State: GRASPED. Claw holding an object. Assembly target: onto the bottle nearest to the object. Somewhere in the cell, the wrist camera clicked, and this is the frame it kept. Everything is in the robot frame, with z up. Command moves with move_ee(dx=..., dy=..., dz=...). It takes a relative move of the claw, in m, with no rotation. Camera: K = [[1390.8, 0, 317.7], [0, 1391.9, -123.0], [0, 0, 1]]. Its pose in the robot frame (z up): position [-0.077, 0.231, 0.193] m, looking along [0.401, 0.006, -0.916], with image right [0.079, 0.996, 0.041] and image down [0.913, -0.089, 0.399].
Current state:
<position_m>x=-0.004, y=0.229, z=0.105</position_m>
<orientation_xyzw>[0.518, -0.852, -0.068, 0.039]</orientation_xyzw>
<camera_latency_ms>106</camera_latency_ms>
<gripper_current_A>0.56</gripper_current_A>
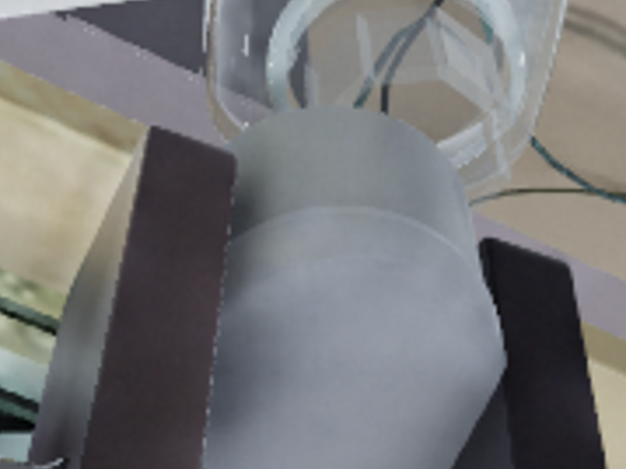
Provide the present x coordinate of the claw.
-0.004 m

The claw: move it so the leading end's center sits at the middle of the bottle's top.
move_ee(dx=-0.002, dy=0.008, dz=-0.006)
